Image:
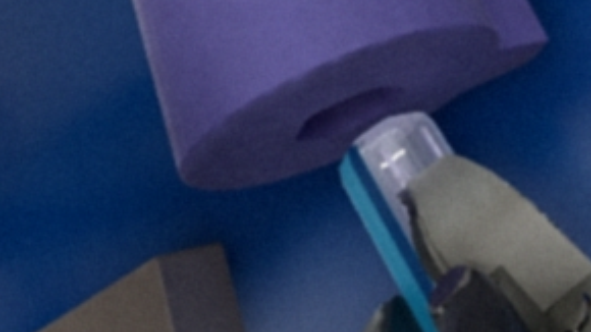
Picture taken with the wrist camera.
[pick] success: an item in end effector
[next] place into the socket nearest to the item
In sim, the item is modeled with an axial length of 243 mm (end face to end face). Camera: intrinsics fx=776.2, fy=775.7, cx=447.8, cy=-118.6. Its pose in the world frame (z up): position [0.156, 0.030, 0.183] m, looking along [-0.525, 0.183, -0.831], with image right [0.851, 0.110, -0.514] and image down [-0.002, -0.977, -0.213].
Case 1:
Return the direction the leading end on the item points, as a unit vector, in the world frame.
[-0.70, 0.71, 0.05]
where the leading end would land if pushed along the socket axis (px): (371, 117)
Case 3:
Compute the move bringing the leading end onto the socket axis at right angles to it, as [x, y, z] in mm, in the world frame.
[1.8, 1.3, 9.9]
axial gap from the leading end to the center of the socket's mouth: 3.7 mm
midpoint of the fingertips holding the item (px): (466, 269)
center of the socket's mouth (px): (351, 114)
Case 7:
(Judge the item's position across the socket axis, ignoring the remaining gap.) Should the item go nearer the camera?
Yes
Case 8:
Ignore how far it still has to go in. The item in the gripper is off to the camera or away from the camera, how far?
Away from the camera, 9.5 mm.
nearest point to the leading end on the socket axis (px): (357, 130)
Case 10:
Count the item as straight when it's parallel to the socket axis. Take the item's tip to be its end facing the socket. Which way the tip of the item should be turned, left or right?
It should be turned to the right.
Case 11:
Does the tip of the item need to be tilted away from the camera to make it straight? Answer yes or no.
no
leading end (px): (377, 132)
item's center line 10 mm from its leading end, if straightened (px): (394, 176)
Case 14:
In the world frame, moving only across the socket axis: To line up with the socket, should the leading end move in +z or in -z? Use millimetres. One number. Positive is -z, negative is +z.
-9.9
